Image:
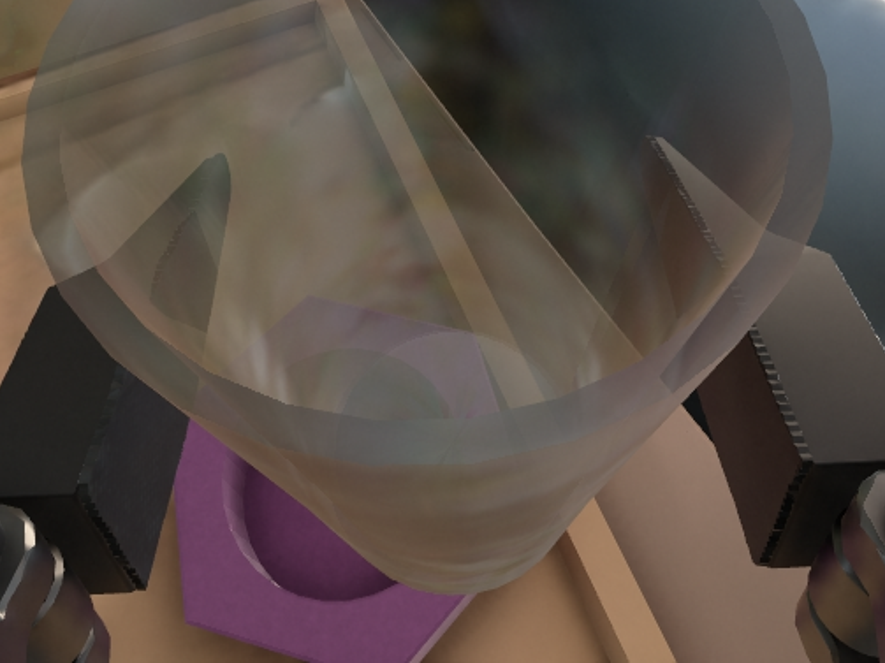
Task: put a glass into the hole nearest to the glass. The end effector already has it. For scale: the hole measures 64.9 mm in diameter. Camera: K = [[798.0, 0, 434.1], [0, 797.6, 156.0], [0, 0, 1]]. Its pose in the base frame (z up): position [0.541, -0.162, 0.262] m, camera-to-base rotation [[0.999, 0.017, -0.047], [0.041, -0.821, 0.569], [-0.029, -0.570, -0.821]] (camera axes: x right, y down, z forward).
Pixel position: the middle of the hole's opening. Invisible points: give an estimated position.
(343, 464)

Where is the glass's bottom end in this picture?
(452, 450)

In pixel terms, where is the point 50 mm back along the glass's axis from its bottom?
(447, 382)

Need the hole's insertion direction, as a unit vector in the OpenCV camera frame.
[0.03, 0.57, 0.82]

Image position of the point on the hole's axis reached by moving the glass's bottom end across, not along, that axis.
(327, 432)

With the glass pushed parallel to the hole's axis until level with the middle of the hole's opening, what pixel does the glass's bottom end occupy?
(453, 480)

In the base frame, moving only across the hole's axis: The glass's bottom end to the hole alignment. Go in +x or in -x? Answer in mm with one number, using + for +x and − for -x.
-30

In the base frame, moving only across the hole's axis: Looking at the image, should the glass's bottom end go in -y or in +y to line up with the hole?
+y

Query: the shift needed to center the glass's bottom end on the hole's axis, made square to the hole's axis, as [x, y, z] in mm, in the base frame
[-30.0, 3.2, 0.0]

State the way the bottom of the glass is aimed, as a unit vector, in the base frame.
[0.01, 0.02, -1.00]

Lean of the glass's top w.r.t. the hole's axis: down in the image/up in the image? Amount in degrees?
Down, 1 degree

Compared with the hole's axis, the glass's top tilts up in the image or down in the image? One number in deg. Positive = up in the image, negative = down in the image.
-1

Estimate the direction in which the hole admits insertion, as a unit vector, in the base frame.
[0.00, 0.00, -1.00]

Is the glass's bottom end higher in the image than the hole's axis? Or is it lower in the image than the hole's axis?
Lower

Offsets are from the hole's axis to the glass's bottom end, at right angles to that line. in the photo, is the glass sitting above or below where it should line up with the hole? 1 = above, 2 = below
2
